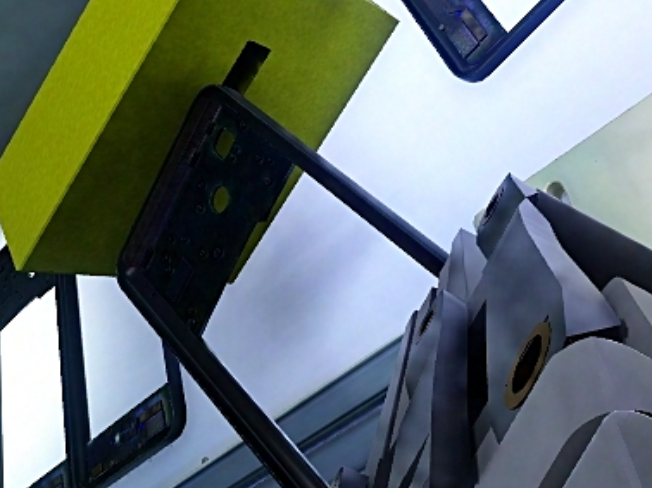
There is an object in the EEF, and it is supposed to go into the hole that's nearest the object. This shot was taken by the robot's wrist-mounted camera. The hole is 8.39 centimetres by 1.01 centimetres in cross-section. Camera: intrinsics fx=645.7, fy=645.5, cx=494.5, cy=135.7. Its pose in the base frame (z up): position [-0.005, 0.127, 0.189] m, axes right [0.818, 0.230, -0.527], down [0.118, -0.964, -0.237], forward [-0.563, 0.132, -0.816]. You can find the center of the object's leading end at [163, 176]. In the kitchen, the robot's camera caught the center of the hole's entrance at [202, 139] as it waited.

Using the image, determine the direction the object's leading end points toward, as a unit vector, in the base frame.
[-0.94, 0.33, 0.10]

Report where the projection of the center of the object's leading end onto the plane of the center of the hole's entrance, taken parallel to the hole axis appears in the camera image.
[156, 165]

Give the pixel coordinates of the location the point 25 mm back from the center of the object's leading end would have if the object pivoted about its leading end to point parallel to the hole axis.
[190, 218]

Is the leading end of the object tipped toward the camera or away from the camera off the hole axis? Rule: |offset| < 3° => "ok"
ok

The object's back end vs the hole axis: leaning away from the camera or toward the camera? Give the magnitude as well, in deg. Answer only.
1° away

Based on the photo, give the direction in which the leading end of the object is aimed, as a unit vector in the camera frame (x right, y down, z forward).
[-0.75, -0.45, 0.49]

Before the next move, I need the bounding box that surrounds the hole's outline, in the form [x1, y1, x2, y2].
[133, 39, 271, 232]

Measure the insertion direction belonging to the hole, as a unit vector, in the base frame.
[-0.91, 0.42, 0.00]

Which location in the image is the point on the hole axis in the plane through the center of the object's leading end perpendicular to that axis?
[210, 150]

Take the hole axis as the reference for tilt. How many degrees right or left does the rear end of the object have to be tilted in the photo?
8° left.

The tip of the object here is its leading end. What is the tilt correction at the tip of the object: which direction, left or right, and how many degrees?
Right, 8°

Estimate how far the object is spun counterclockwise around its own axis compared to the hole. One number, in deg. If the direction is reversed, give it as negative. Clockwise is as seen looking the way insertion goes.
2

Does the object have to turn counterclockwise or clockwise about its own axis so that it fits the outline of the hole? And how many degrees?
2° clockwise

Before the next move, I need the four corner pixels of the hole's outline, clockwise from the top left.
[248, 39], [271, 49], [159, 232], [133, 229]

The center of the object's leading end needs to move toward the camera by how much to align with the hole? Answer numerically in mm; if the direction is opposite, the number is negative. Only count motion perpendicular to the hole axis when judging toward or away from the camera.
0

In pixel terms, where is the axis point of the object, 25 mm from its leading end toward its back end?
[200, 213]

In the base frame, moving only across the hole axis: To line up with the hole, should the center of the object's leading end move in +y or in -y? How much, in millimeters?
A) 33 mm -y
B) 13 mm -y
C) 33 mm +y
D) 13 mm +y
D

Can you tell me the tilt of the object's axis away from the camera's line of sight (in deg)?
41

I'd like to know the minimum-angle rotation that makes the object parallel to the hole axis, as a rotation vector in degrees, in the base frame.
[-2, -5, -6]
